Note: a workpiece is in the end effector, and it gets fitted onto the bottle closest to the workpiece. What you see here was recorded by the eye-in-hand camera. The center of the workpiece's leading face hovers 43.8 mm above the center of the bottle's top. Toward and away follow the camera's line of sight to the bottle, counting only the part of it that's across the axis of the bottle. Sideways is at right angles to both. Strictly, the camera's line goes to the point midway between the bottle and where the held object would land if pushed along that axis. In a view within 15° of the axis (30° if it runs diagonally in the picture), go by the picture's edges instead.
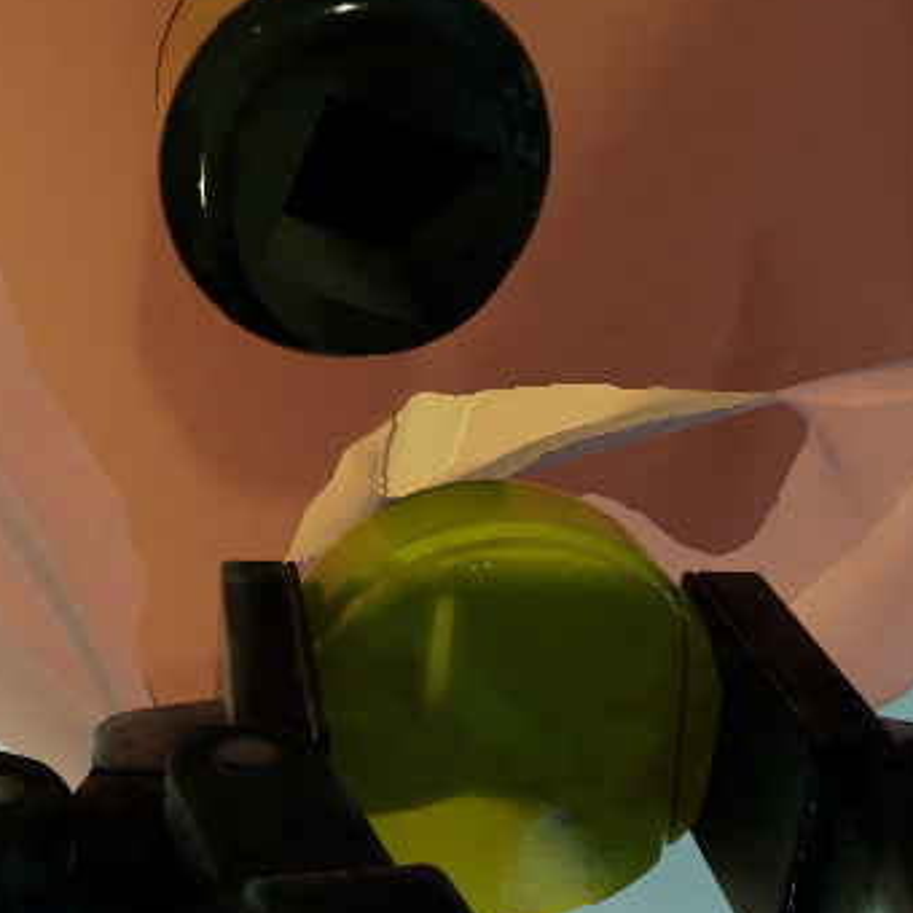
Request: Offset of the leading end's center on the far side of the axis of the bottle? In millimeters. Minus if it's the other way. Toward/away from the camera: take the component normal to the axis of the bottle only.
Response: 34

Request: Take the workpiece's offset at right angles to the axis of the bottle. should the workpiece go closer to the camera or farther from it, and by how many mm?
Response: closer to the camera, 34 mm
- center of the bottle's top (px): (379, 215)
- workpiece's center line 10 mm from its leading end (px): (492, 716)
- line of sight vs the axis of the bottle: 14°
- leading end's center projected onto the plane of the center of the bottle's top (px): (412, 505)
